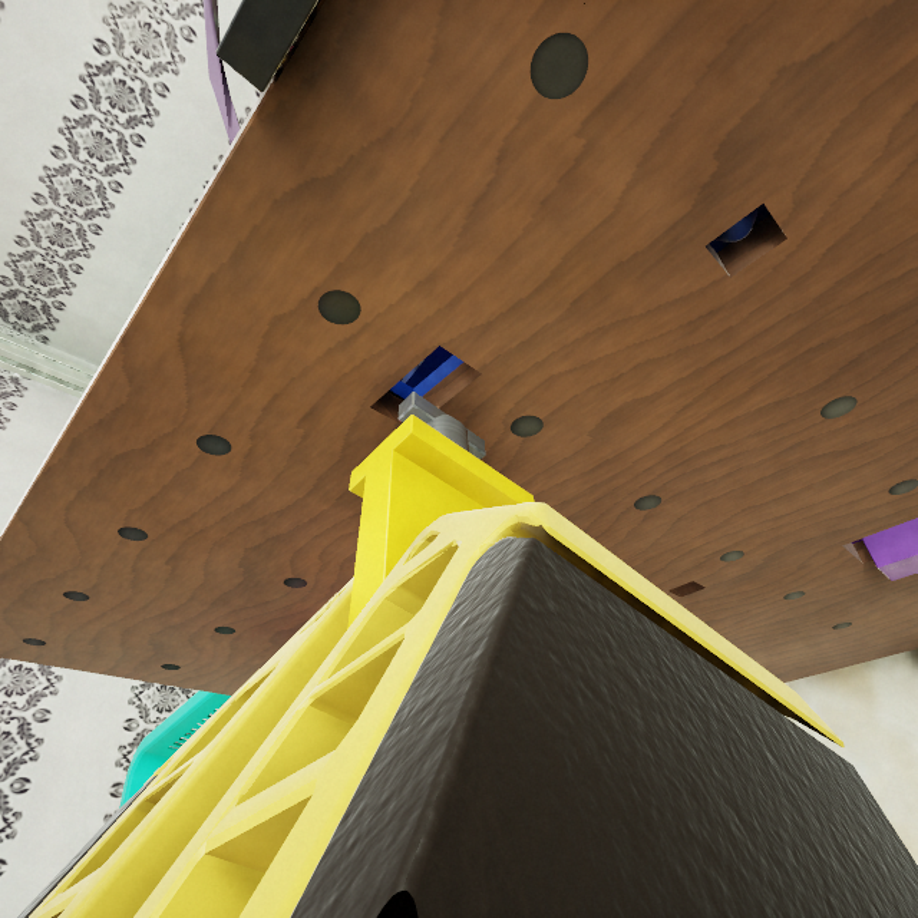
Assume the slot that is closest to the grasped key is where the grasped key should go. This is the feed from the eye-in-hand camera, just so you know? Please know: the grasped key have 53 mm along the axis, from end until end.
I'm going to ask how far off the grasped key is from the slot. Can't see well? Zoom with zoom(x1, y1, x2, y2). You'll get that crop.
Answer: zoom(330, 300, 600, 570)
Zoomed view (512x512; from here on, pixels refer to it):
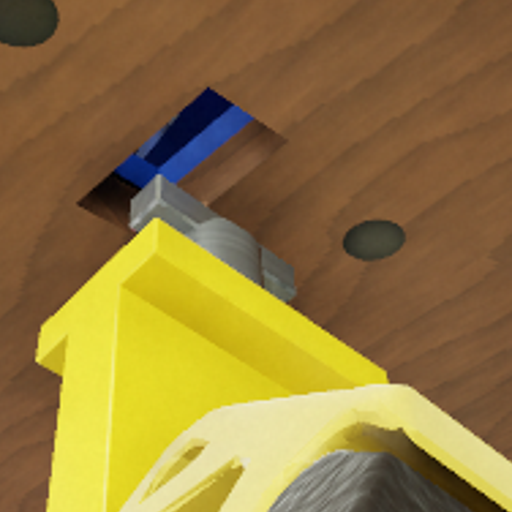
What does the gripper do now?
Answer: Tilt the grasped key's rear end 11° to the far side, pivoting on its leading end. Move the grasped key 3 mm left and 4 mm to the near side. Then guide it straight in.
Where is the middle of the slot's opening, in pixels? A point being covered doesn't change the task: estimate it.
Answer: x=179, y=172
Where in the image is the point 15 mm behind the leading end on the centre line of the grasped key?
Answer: x=218, y=351
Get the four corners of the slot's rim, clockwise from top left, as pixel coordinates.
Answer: x=77, y=203, x=209, y=88, x=286, y=139, x=153, y=245
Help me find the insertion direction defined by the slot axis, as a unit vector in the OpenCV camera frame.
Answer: [-0.05, -0.79, 0.61]
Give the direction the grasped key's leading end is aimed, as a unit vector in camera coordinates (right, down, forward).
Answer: [-0.04, -0.66, 0.75]
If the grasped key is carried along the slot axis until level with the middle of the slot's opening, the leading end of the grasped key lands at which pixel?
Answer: x=213, y=203
